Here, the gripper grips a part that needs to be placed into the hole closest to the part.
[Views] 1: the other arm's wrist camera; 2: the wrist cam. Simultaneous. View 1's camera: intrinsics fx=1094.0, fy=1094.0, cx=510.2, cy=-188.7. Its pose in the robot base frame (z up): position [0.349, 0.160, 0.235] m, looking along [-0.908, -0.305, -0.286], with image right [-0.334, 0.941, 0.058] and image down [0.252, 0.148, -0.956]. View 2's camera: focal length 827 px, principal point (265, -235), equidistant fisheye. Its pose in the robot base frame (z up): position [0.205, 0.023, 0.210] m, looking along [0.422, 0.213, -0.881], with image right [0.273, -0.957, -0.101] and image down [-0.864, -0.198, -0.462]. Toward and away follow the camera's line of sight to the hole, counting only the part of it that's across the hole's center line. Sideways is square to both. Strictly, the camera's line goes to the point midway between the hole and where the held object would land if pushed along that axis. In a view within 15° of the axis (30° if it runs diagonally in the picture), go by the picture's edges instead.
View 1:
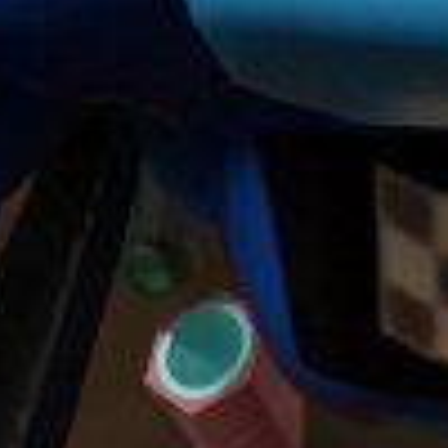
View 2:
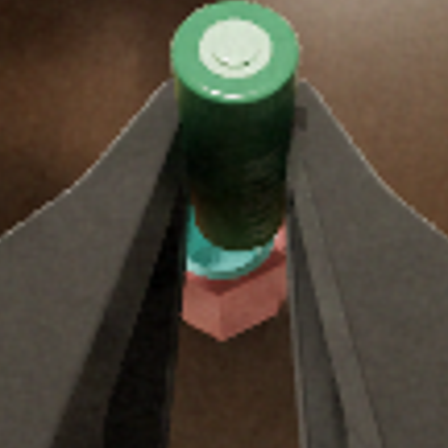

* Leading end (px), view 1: (162, 268)
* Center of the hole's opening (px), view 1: (204, 348)
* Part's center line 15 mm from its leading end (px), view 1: (140, 232)
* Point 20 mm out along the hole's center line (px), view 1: (176, 307)
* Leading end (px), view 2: (239, 213)
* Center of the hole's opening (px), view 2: (220, 230)
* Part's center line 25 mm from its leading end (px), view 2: (237, 145)
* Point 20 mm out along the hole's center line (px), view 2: (219, 189)
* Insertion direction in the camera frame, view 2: [-0.03, 0.80, 0.60]
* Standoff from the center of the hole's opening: 24.3 mm
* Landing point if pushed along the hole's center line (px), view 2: (238, 260)
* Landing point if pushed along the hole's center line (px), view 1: (196, 319)

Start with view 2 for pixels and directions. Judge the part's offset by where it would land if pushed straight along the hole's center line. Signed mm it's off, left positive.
-3.1 mm

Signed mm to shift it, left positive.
3.1 mm

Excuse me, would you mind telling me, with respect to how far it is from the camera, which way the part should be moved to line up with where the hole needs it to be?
Farther from the camera

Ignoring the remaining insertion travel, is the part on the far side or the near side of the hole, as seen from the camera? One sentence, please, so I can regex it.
It is on the near side.

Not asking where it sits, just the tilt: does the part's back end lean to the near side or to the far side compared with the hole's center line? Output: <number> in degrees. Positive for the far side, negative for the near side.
0

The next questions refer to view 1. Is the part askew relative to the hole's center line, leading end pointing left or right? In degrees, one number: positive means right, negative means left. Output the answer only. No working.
-1
